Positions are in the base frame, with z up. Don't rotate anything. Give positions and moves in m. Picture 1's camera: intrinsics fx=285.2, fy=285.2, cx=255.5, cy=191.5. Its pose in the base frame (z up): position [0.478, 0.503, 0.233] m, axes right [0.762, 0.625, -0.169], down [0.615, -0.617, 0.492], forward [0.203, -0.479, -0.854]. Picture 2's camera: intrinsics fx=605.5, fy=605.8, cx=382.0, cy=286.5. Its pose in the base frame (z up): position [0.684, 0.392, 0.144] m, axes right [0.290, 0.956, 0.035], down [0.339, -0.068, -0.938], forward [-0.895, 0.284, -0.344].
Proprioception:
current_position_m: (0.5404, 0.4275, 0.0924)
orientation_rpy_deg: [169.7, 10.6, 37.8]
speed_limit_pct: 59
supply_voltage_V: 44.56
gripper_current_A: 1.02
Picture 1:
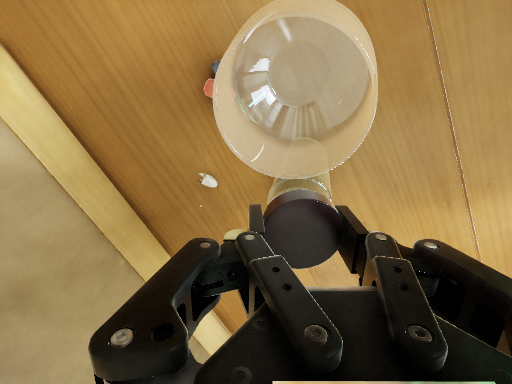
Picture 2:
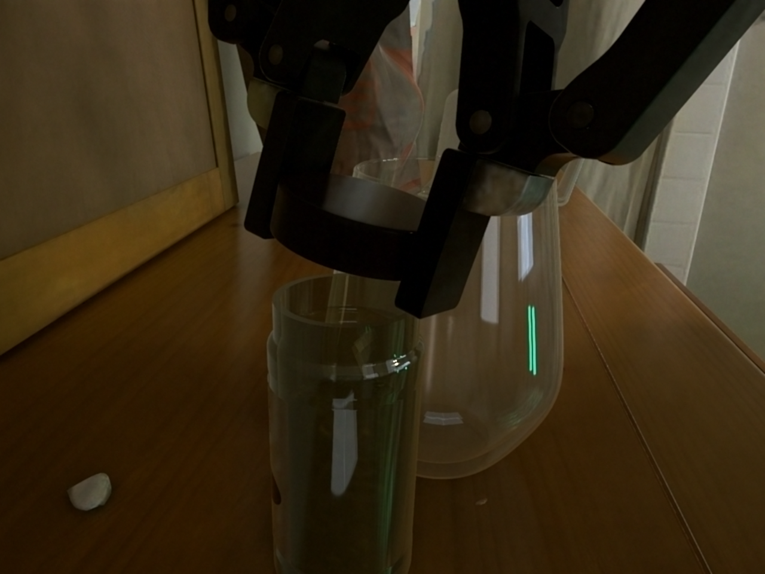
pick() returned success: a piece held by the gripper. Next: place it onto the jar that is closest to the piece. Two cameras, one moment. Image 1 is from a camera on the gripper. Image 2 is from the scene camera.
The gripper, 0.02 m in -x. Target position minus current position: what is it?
(-0.0200, 0.0000, 0.0000)
